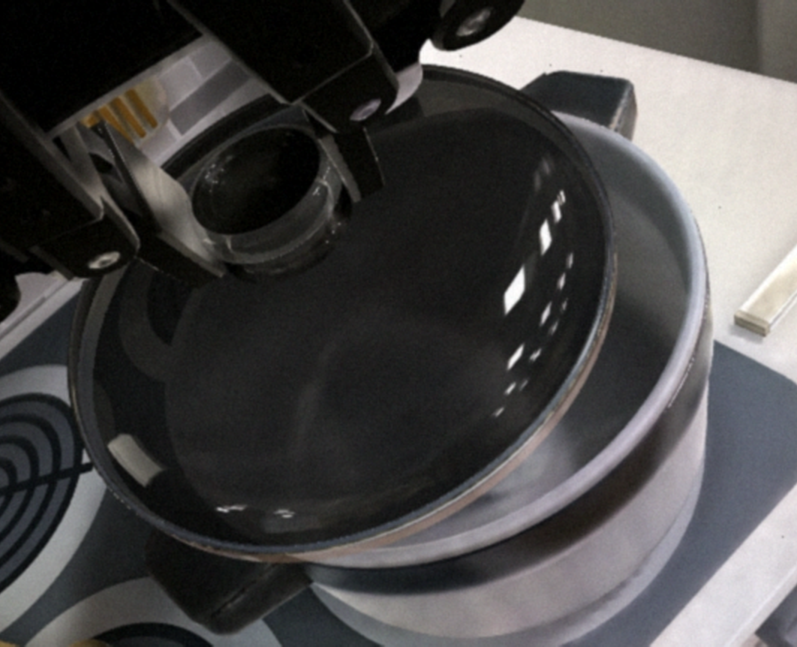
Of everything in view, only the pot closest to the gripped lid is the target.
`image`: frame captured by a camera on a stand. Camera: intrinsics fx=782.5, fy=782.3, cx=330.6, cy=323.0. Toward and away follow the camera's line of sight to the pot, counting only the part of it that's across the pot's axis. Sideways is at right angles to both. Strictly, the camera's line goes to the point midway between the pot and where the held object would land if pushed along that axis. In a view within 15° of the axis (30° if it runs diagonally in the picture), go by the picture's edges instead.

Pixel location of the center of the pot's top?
[399, 293]
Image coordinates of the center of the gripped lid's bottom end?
[323, 286]
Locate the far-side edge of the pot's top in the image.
[311, 162]
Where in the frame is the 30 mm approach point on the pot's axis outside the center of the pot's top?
[346, 200]
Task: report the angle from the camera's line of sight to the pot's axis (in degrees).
45
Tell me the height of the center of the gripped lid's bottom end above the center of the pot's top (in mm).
8.1
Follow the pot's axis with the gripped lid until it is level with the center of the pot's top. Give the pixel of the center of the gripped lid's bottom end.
[338, 308]
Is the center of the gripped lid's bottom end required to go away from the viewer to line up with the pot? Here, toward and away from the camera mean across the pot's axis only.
No
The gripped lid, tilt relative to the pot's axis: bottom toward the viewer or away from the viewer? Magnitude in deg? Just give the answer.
4° away
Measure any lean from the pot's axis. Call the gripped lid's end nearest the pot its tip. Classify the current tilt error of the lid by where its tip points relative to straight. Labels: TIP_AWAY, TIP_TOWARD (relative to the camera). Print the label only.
TIP_AWAY
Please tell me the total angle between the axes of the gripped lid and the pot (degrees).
5
